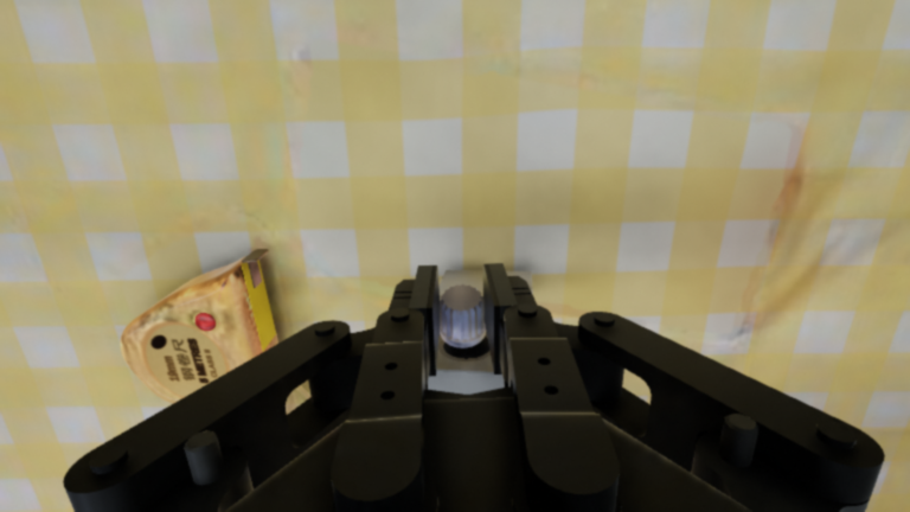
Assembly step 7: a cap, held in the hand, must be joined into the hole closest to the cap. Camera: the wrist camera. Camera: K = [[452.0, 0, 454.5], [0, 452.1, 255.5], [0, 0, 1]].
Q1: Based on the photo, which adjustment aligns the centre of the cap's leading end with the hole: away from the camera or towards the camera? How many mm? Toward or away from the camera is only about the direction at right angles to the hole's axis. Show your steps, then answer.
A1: Leading end at [462, 330], hole at [467, 345]
Gap along the axis ≈ 6.5 mm
Pushed straight in, it lands at [463, 345]
Its miss has a component of 0.2 px towards the camera
Scale that way ≈ 1.4 px/mm
Offset = 0.2 / 1.4 = 0.1 mm
Final answer: away, 0.1 mm
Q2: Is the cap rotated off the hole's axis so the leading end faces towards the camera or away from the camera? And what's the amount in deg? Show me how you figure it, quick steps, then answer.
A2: Leading end at [462, 330]
10 mm back along its center line: [462, 310]
If it were straight, that would be at [461, 305]
The difference has a component of 3.7 px towards the camera
At about 1.25 px/mm, that's 3.7 / 1.25 = 3.0 mm
Its back end leans asin(3.0 / 10) = 17° that way, so its leading end points away from the camera
Final answer: away, 17°
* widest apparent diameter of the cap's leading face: 46 px
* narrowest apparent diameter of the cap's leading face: 34 px
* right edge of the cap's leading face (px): [486, 329]
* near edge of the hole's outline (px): [468, 358]
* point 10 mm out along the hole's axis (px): [466, 321]
